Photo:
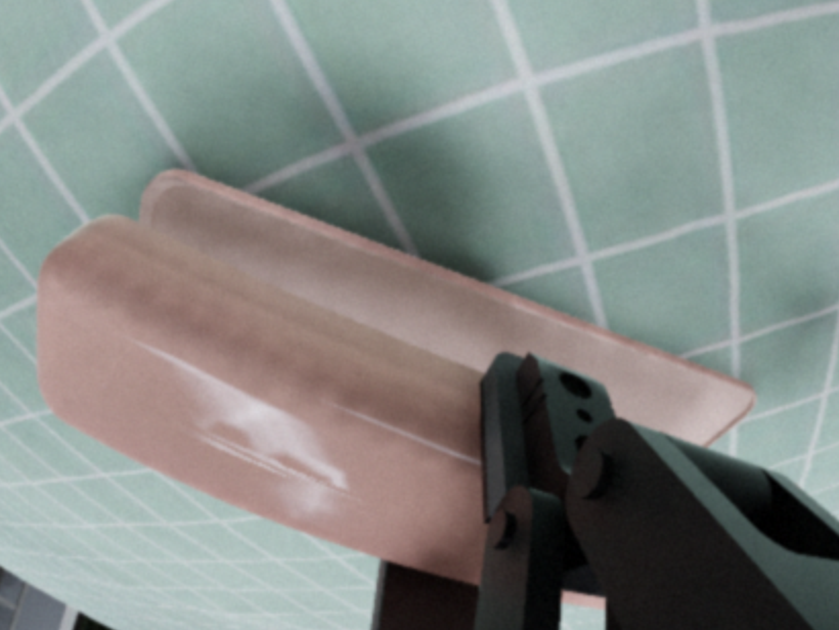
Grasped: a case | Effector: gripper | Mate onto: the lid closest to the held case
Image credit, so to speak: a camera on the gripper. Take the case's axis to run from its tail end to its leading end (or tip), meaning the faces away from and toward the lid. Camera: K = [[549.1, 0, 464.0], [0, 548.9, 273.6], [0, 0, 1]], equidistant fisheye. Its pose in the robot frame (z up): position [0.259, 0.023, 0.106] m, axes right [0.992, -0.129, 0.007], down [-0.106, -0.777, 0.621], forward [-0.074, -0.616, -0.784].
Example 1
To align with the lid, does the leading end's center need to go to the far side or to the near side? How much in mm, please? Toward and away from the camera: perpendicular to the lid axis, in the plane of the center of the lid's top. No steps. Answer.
Far side, 9 mm
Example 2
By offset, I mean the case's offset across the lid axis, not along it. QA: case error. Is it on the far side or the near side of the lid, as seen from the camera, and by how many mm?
Near side, 9 mm
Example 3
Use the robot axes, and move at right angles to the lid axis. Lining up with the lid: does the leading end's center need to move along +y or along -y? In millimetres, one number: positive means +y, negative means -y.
-9
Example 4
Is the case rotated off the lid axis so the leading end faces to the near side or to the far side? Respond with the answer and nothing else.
Far side
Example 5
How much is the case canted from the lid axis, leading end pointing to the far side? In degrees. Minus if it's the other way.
13
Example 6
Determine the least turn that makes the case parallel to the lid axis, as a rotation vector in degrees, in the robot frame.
[13, -1, 0]
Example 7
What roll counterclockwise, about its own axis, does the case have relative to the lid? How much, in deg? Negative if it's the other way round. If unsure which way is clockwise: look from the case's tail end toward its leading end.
0
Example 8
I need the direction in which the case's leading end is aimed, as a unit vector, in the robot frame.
[-0.02, -0.22, -0.97]
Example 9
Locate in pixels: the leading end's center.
(477, 459)
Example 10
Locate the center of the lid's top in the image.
(477, 365)
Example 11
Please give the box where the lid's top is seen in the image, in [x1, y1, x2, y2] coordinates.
[131, 185, 755, 463]
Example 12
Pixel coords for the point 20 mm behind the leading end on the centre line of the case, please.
(478, 529)
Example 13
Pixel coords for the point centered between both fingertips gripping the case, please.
(478, 479)
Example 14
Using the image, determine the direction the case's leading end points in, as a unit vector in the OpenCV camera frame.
[0.00, -0.43, 0.90]
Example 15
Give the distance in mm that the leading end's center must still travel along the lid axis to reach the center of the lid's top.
36 mm
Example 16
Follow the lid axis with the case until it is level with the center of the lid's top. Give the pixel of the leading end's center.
(473, 343)
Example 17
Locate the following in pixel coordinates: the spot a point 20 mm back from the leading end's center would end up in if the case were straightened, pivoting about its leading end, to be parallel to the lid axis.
(479, 541)
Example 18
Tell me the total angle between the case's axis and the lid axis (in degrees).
13 degrees
